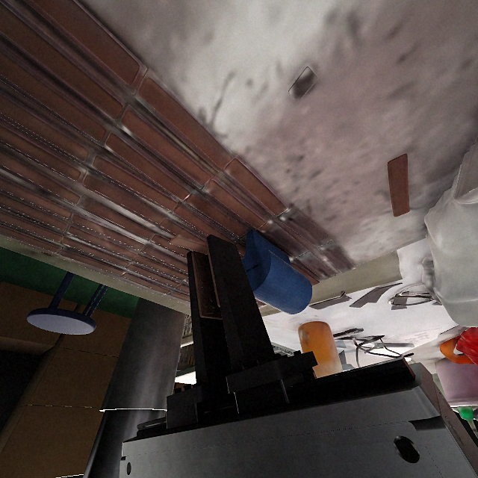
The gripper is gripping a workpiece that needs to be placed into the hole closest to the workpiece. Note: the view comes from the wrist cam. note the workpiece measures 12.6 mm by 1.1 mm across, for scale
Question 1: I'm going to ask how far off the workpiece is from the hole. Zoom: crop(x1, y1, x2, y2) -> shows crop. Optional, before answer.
crop(160, 180, 260, 280)
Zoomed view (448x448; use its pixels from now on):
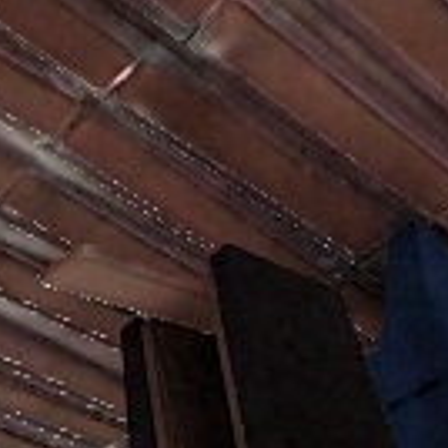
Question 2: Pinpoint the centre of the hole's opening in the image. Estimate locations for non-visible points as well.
(411, 396)
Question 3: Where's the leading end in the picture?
(358, 355)
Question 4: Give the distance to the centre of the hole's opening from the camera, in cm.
17.3 cm
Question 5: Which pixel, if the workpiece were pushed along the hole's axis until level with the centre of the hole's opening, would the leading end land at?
(403, 382)
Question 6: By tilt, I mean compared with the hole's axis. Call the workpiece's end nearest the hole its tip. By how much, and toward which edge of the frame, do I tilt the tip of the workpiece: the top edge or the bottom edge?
9° toward the bottom edge
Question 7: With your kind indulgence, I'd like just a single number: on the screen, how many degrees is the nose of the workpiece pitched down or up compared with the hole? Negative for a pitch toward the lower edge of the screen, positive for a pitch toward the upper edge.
+9°
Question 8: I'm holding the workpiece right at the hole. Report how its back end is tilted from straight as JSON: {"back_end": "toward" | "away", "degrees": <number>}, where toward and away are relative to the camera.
{"back_end": "toward", "degrees": 15}
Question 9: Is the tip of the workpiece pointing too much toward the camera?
No
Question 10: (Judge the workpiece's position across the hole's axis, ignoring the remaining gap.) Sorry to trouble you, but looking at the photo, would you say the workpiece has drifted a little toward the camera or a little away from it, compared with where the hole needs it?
away
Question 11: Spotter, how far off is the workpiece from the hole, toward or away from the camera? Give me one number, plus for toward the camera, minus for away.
-4 mm
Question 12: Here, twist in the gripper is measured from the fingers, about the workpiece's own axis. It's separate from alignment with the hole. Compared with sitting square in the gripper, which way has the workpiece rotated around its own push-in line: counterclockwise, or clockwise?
It has rotated clockwise, by 9 degrees.
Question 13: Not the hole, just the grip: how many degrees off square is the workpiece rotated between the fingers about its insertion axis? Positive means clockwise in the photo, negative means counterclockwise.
9°
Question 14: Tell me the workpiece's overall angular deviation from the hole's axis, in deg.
18
